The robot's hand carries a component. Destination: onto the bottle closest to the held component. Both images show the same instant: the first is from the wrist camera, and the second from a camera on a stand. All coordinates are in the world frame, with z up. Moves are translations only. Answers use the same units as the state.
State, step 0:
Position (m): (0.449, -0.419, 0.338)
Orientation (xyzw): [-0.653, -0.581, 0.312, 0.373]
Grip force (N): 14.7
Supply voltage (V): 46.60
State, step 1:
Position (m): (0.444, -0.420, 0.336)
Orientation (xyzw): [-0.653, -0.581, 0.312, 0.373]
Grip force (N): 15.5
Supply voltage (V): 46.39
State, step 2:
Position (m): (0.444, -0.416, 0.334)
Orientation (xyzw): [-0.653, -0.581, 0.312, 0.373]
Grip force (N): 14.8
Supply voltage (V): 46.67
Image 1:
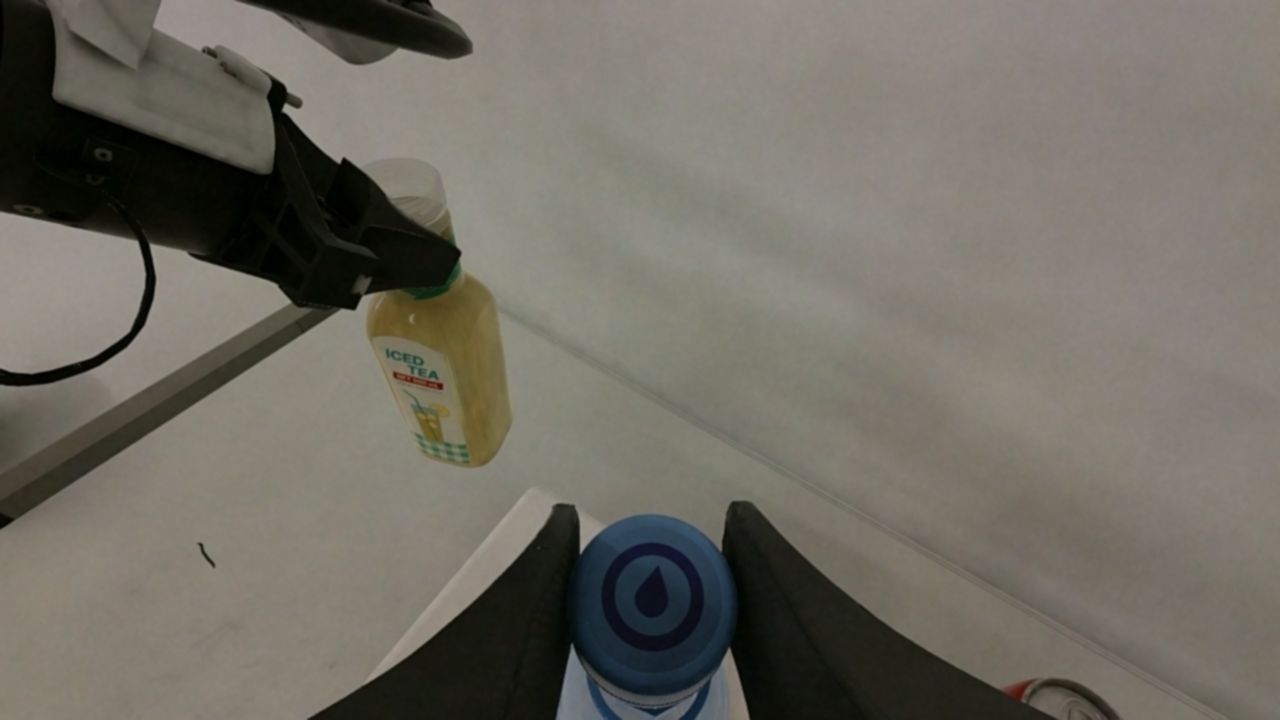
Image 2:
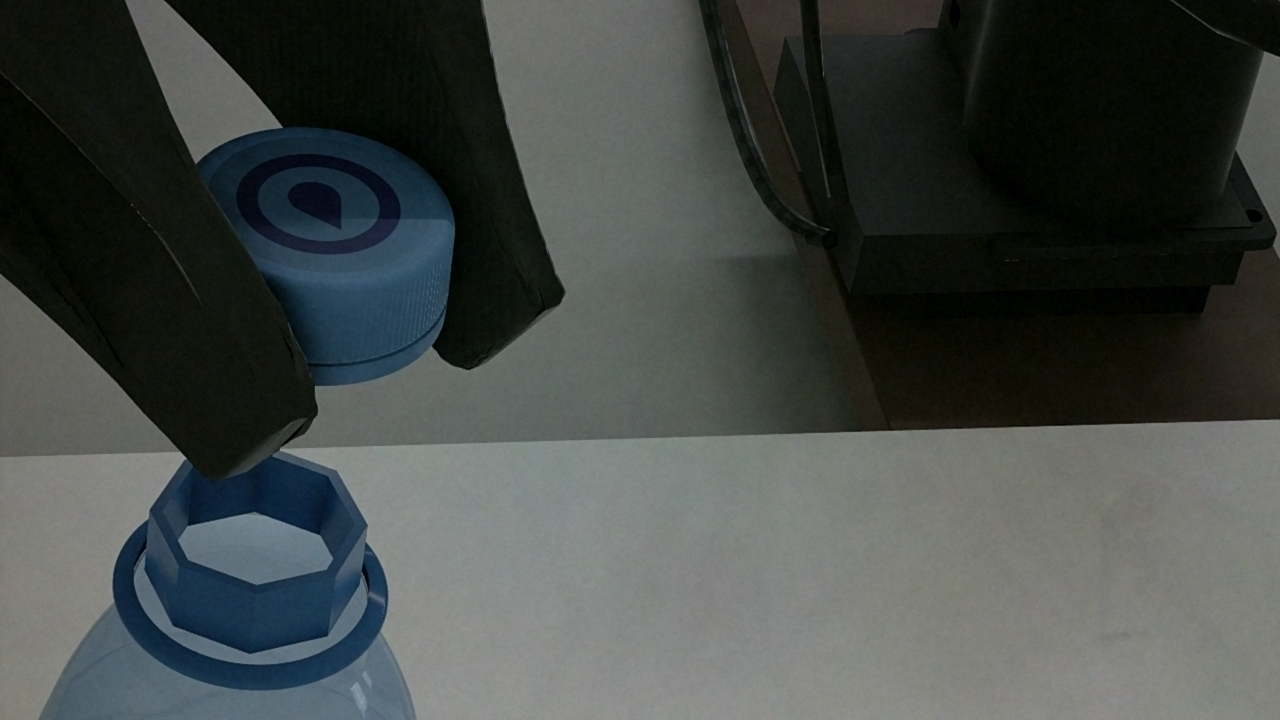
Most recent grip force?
14.8 N
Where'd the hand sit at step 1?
(0.444, -0.420, 0.336)
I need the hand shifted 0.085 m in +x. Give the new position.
(0.529, -0.416, 0.334)
